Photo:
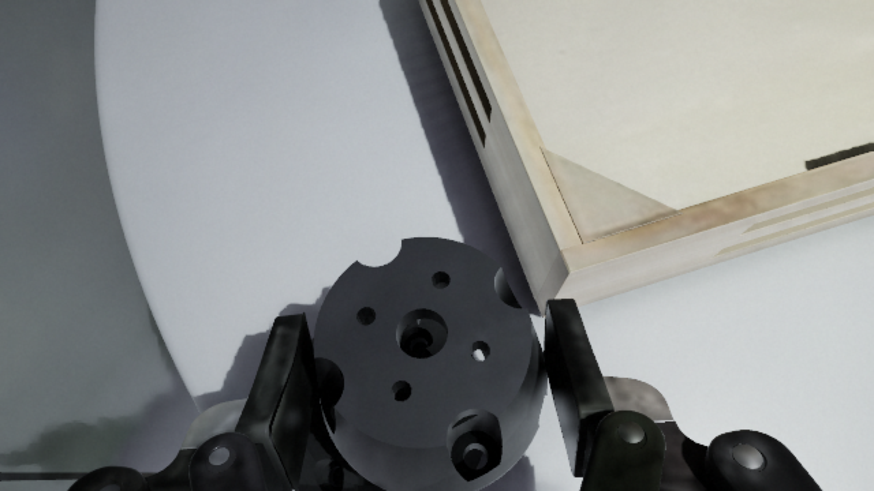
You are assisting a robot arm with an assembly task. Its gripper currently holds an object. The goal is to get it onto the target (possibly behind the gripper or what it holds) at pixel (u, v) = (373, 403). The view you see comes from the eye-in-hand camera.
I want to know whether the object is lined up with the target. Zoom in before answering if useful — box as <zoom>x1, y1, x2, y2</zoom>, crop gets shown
<zoom>270, 21, 740, 491</zoom>
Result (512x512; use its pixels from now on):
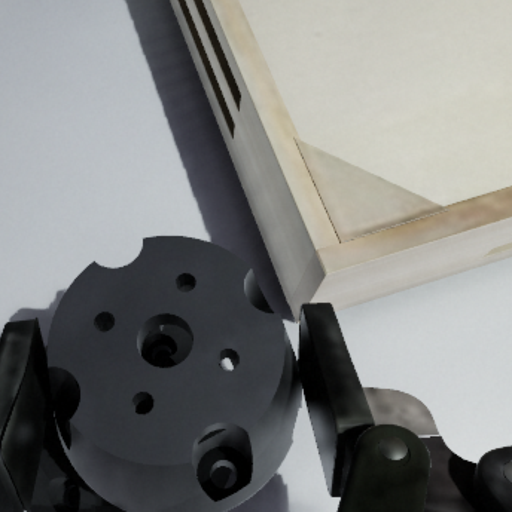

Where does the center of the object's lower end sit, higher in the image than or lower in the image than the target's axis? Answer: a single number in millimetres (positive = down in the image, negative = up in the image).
-5

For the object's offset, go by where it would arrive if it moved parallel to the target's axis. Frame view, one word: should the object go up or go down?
down

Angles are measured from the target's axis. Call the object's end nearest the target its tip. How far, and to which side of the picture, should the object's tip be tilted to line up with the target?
2° to the left

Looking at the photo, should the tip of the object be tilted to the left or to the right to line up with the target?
To the left.

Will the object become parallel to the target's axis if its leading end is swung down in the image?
No

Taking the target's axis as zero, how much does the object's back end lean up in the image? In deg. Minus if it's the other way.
+5
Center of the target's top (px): (111, 416)
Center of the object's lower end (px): (176, 386)
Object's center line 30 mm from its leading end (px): (167, 351)
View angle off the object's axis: 14°

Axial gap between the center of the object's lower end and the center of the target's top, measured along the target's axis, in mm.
Unclear from nearly end-on: roughly 7 to 26 mm. A look from the side would settle it.
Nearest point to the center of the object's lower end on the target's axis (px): (100, 407)
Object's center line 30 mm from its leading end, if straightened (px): (171, 364)
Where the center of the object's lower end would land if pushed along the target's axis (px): (179, 397)
